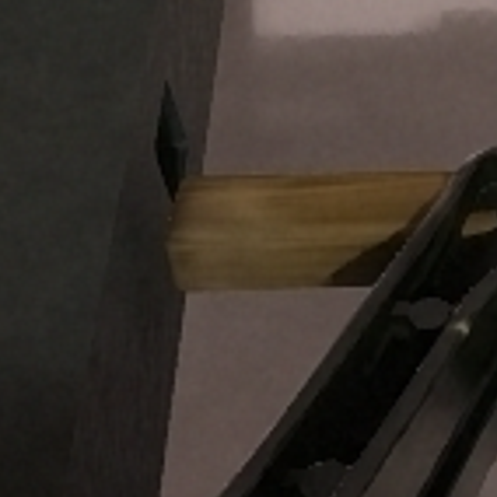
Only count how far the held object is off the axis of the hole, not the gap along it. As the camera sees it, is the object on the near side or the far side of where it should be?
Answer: the near side

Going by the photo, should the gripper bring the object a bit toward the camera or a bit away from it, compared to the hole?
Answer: A bit away from the camera, 9.8 mm.

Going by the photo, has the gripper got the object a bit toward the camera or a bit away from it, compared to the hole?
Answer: A bit toward the camera, 9.8 mm.

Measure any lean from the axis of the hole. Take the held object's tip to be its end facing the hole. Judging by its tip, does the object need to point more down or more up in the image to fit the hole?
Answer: down

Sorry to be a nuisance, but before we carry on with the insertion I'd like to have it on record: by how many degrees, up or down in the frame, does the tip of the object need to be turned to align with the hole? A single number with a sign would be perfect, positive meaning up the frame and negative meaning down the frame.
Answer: -7.2°

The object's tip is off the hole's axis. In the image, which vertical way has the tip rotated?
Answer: Up

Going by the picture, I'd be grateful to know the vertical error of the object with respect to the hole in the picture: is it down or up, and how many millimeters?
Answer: Down, 6.7 mm

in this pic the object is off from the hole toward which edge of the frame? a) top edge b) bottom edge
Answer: b
